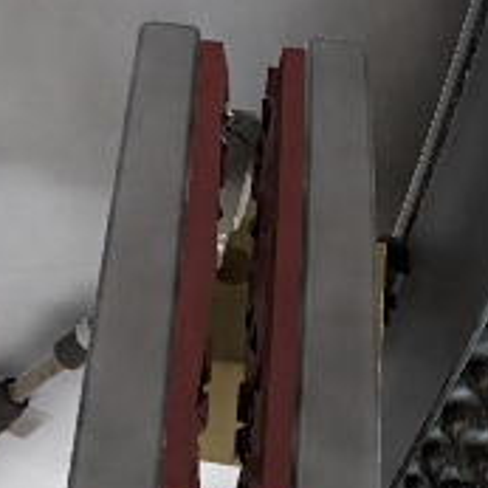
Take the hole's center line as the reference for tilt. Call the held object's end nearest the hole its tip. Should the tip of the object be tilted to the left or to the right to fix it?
The tip should be tilted to the left.
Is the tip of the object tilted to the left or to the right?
The tip is tilted to the right.
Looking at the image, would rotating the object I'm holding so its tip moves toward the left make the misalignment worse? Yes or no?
No
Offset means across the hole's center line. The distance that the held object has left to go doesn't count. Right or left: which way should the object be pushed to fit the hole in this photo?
It should be pushed to the right.
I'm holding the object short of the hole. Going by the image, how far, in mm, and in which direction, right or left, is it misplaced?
2.4 mm, left
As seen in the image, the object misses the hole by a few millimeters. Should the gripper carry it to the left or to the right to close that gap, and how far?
To the right, 2.4 mm
